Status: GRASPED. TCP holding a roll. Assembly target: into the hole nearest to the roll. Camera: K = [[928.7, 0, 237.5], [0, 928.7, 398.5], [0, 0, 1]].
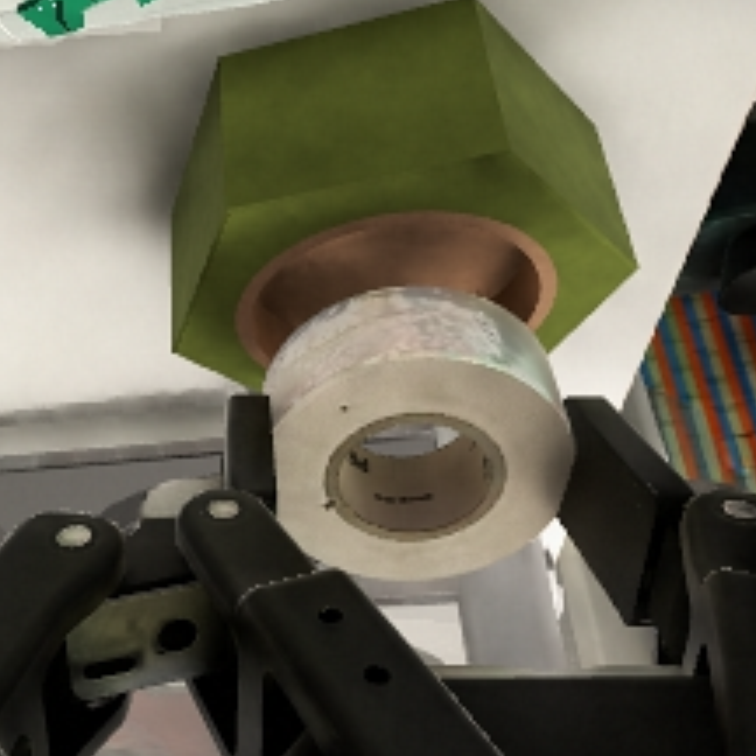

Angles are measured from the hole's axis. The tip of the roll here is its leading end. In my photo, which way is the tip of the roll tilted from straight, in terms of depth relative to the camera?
Away from the camera
